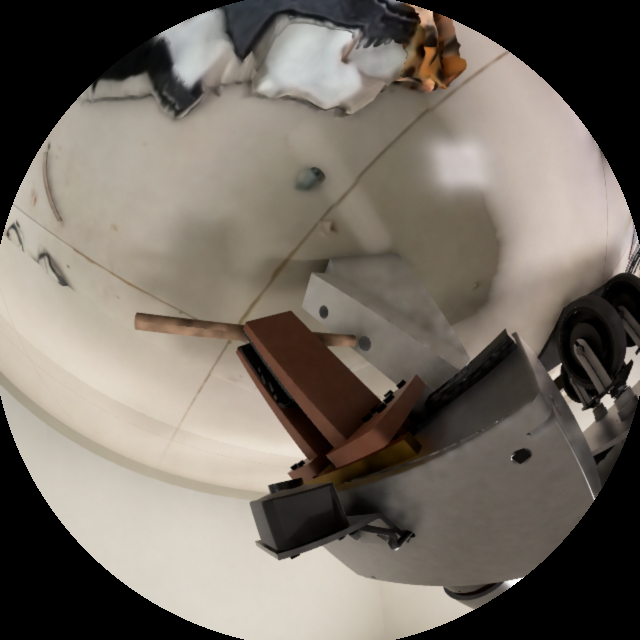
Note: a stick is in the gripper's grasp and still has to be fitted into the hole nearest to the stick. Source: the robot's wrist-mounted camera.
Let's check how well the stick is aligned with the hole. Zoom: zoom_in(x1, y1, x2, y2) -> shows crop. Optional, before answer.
zoom_in(300, 300, 400, 400)
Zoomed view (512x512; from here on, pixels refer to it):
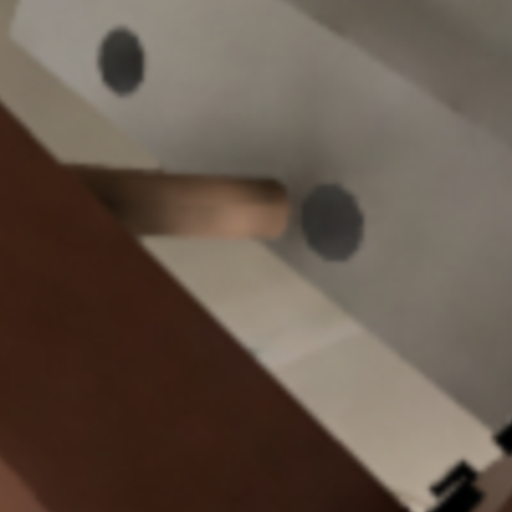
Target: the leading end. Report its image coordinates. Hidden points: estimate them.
(271, 208)
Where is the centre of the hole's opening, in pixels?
(331, 222)
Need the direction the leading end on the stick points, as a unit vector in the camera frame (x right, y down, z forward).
[0.85, 0.10, 0.52]
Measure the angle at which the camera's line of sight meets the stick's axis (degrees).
50°
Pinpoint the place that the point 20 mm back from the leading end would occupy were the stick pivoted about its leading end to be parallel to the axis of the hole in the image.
(149, 235)
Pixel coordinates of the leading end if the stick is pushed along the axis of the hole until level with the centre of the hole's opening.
(286, 204)
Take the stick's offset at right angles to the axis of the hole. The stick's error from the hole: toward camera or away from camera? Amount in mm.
Away from camera, 6.0 mm.
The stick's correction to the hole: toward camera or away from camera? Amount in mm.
Toward camera, 6.0 mm.
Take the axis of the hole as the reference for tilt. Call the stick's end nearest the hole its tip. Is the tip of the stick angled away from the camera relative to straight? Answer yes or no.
no
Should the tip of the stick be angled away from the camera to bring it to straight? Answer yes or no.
yes
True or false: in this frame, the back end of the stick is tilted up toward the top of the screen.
True
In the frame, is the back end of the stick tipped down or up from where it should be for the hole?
up
